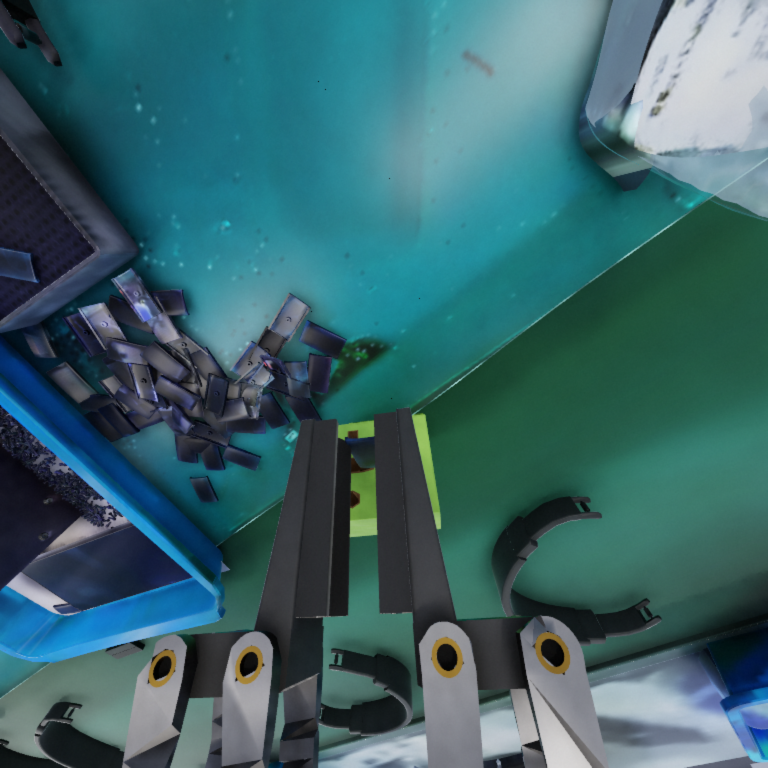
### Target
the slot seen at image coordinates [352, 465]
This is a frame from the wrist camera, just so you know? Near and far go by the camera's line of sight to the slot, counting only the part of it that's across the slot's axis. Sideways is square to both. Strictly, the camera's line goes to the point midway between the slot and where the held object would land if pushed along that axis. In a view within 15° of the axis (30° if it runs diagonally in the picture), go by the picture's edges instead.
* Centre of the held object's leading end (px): (376, 465)
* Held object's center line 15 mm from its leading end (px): (370, 451)
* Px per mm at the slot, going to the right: 2.0
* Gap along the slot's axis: 14.9 mm
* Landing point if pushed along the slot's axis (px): (382, 476)
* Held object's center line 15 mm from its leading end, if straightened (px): (370, 451)

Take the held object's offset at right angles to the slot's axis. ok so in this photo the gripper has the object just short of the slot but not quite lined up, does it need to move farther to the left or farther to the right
farther to the left

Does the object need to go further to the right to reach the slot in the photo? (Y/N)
N

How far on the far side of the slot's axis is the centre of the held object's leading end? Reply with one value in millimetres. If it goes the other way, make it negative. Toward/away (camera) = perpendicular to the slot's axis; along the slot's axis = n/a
-13.2

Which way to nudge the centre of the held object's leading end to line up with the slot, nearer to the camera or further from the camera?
Further

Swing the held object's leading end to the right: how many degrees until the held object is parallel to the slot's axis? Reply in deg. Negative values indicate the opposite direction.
0
